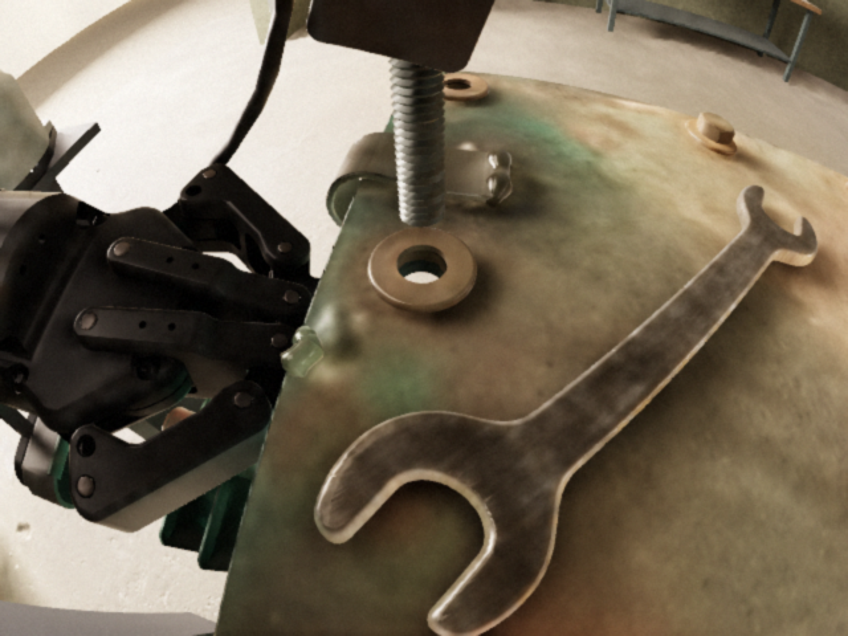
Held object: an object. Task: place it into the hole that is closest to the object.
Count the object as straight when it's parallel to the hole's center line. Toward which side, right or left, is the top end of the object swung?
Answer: left

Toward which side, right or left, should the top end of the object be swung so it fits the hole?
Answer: right

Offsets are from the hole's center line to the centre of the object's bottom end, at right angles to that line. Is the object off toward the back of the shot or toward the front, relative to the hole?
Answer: Toward the back

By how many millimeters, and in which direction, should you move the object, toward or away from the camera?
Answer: 2.6 mm toward the camera

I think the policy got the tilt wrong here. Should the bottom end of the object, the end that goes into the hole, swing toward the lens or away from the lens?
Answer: away

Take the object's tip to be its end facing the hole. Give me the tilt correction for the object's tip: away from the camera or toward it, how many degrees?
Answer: Away from the camera, 5°

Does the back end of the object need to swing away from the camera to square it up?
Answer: No
